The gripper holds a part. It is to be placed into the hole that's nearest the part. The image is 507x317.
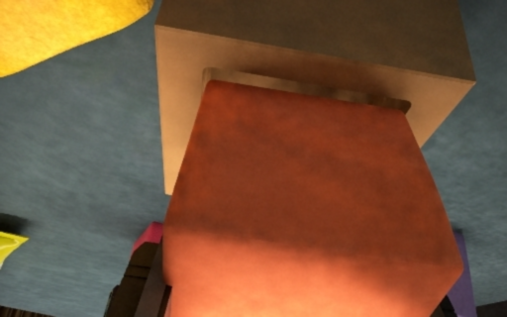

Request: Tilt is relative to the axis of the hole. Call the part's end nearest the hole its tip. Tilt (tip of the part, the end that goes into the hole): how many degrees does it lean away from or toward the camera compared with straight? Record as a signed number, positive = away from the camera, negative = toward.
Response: 19°
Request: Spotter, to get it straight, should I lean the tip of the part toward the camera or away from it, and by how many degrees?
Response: Toward the camera, 19°
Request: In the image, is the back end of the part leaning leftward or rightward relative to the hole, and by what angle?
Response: Rightward, 3°
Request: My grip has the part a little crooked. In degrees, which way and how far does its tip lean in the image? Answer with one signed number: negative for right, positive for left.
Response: 3°
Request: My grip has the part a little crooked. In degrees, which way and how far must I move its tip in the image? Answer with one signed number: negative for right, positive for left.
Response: -3°
